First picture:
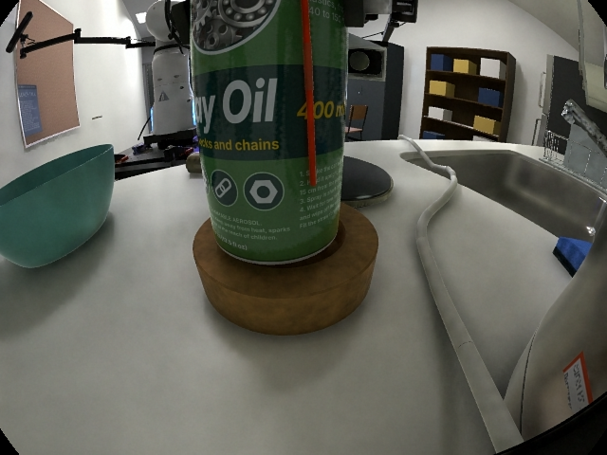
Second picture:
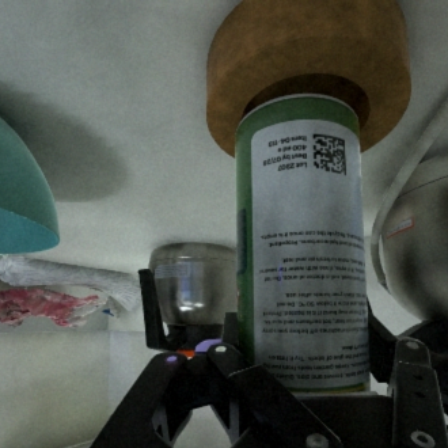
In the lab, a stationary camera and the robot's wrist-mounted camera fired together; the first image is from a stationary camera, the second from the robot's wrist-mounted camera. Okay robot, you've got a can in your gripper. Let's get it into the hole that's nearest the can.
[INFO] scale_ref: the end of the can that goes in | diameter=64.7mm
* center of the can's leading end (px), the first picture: (275, 227)
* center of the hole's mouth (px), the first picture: (284, 229)
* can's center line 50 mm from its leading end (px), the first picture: (271, 131)
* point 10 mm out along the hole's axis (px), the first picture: (284, 212)
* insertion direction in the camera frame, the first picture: [0.00, 0.86, 0.51]
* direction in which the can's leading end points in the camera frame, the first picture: [0.00, 0.85, 0.53]
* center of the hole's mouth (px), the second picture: (303, 124)
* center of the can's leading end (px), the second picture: (295, 134)
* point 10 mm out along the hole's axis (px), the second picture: (303, 142)
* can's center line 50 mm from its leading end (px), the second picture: (297, 225)
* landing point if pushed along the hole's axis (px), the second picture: (294, 129)
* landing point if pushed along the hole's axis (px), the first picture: (276, 231)
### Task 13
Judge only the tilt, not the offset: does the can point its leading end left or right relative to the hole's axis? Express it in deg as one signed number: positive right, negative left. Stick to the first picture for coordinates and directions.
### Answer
0
